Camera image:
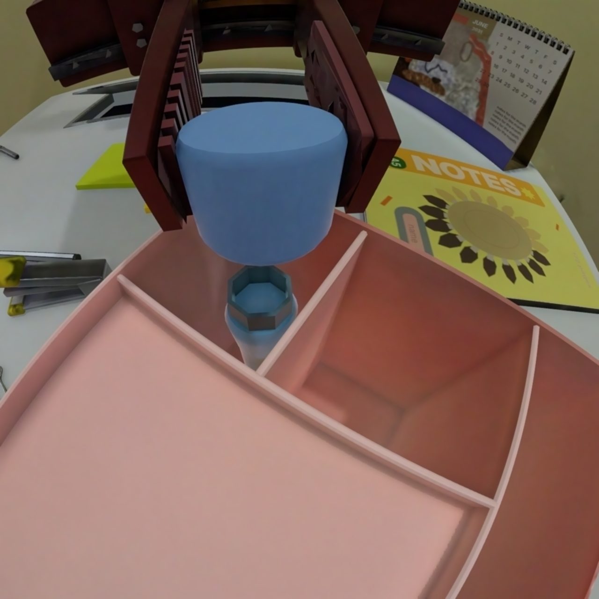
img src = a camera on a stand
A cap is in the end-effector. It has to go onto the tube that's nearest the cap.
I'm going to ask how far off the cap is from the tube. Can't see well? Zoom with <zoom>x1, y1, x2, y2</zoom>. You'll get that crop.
<zoom>120, 50, 470, 400</zoom>
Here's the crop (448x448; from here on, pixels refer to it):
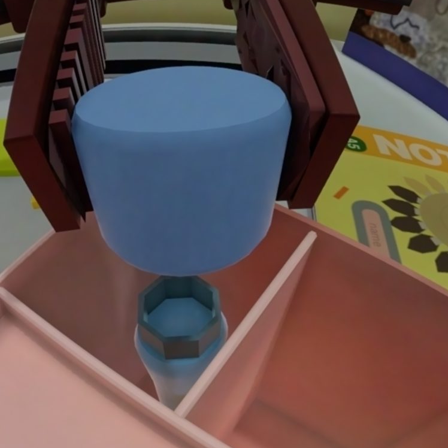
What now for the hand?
Swing the cap's rear end 6 deg nearer to the camera, pivoting on its leading end. Move the cap 2.1 mm to the left and 8.2 mm further from the camera. Then guide it straight on.
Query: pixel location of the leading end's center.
(185, 221)
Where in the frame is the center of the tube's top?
(178, 305)
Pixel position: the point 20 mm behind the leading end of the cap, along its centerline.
(180, 98)
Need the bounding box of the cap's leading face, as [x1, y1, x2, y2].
[104, 179, 267, 280]
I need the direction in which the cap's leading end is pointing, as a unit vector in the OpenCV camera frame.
[-0.03, 0.63, 0.78]
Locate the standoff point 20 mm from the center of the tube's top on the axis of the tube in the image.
(174, 246)
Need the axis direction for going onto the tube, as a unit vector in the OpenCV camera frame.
[-0.06, 0.54, 0.84]
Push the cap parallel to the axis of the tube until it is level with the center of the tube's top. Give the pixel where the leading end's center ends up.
(189, 334)
